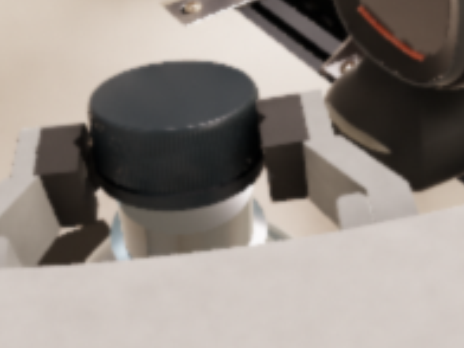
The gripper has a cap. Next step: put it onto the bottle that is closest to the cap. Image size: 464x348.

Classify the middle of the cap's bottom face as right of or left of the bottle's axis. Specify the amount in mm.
0.4 mm left
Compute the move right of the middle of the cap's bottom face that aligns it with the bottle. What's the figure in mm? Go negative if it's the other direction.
0.4
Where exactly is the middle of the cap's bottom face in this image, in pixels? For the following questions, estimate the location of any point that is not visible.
(180, 165)
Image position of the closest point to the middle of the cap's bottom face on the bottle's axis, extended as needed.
(181, 164)
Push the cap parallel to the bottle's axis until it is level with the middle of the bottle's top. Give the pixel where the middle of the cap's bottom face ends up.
(181, 184)
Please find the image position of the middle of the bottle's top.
(183, 183)
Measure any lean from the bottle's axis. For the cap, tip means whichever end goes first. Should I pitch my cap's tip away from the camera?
Yes.
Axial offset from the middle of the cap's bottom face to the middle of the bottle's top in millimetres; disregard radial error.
6.4 mm
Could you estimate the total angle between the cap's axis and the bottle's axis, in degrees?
14
